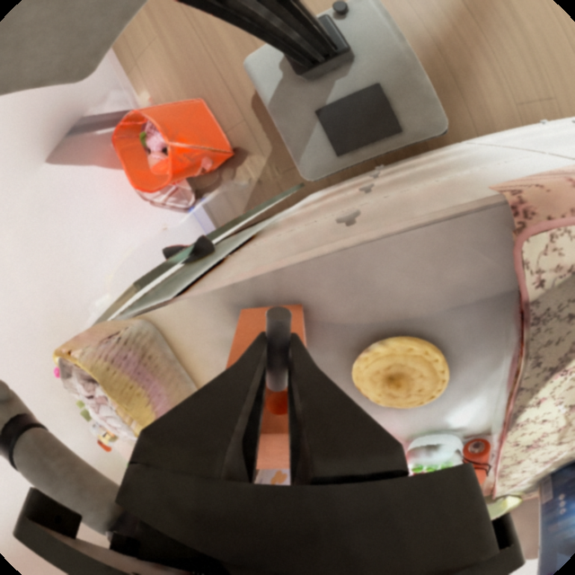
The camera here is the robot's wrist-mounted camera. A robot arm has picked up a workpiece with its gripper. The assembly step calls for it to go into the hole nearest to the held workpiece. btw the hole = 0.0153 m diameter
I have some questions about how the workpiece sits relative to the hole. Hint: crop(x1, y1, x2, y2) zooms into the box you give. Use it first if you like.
crop(210, 310, 320, 420)
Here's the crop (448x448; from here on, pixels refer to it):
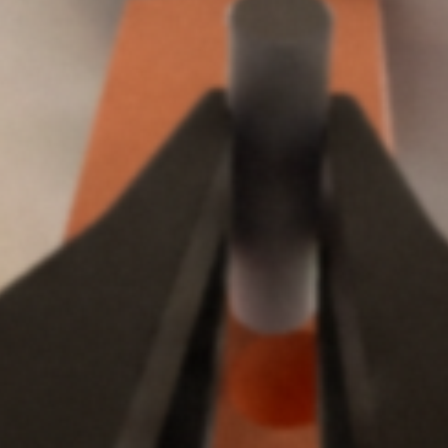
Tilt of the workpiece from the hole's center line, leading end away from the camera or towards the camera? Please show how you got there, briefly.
If it were straight, the workpiece would be seen about 40° from end-on
It's seen about 38° from end-on
Its back end leans 40 - 38 = 2° towards the camera, so its leading end points away from the camera
Answer: Away
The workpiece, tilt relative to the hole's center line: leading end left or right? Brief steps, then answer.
Leading end at (273, 308)
30 mm back along its center line: (277, 126)
If it were straight, that would be at (231, 123)
The difference has a component of 43.9 px right
At about 9.8 px/mm, that's 43.9 / 9.8 = 4.5 mm
Its back end leans asin(4.5 / 30) = 9° that way, so its leading end points left
Answer: Left
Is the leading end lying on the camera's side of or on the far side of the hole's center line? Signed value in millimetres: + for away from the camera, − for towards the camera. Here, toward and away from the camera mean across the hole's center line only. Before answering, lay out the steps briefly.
Leading end at (273, 308), hole at (289, 378)
Gap along the axis ≈ 9.0 mm
Pushed straight in, it lands at (283, 352)
Its miss has a component of 26.0 px away from the camera
Scale that way ≈ 6.27 px/mm
Offset = 26.0 / 6.27 = 4.1 mm
Answer: 4.1
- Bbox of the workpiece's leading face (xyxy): [230, 276, 315, 342]
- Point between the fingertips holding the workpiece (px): (279, 133)
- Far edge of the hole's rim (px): (278, 331)
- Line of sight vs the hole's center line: 36°
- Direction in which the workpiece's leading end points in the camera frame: [-0.04, 0.86, 0.52]
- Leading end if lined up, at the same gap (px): (279, 334)
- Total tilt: 9°
